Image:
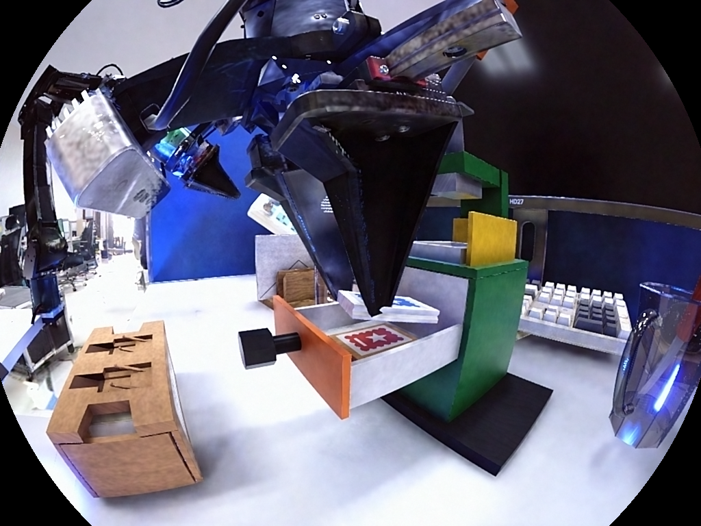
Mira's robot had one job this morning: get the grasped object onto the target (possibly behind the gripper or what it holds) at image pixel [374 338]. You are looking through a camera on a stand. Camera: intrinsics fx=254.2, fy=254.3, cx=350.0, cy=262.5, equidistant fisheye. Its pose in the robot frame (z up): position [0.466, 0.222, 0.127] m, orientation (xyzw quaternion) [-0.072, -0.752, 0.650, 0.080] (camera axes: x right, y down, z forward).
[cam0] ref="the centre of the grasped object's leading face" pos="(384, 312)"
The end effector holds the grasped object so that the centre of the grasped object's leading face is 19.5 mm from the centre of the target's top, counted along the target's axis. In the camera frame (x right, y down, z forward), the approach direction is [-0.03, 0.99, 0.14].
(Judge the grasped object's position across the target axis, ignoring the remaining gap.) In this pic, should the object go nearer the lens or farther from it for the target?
Farther
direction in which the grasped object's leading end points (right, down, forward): [-0.15, 0.99, 0.04]
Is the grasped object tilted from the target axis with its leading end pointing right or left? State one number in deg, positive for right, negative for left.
-6
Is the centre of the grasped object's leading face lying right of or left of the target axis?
right
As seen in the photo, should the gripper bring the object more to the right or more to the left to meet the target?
It should bring it more to the left.
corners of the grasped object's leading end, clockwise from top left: (336, 301), (407, 307), (437, 323), (352, 318)
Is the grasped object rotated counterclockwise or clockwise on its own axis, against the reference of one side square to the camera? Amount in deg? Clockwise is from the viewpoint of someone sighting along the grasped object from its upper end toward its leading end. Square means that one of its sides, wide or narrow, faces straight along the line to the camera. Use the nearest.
24° counterclockwise
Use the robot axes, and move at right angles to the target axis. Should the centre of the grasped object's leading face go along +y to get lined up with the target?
no
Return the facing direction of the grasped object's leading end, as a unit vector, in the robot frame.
[0.14, 0.07, -0.99]
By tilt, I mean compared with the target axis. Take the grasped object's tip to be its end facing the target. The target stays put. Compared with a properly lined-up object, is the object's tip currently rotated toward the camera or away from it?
The tip is rotated 7° toward the camera.
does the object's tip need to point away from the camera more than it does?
yes
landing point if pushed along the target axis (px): (382, 348)
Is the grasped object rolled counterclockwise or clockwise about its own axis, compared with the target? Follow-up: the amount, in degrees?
17° clockwise
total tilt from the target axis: 9°
